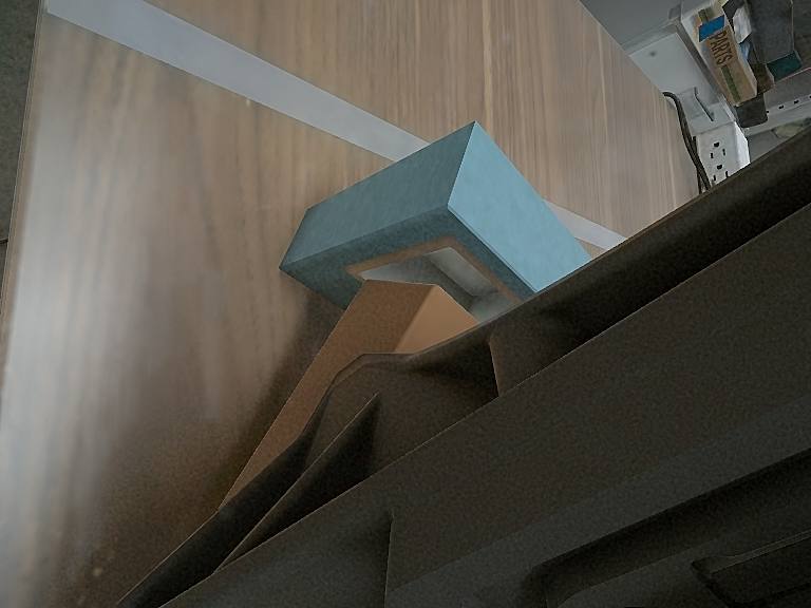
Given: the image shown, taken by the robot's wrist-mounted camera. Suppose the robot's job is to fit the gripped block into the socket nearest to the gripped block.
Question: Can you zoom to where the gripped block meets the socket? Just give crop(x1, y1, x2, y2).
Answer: crop(270, 70, 660, 460)
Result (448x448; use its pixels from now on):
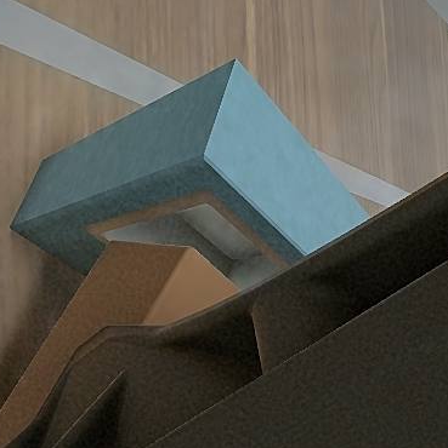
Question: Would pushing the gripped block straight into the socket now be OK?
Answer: Not yet. Swing the gripped block's rear end 13 degrees right and 8 degrees toward the camera, pivoting on its leading end. Shift the gripped block 6 mm away from the camera. Then guide it straight in.
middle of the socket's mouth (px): (212, 271)
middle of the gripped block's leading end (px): (208, 293)
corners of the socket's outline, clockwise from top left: (99, 233), (207, 202), (327, 310), (216, 317)
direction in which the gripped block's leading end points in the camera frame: [0.50, -0.83, 0.24]
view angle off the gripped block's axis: 75 degrees
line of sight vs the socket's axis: 64 degrees
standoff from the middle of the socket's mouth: 10 mm
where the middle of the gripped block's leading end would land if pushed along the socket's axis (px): (217, 264)
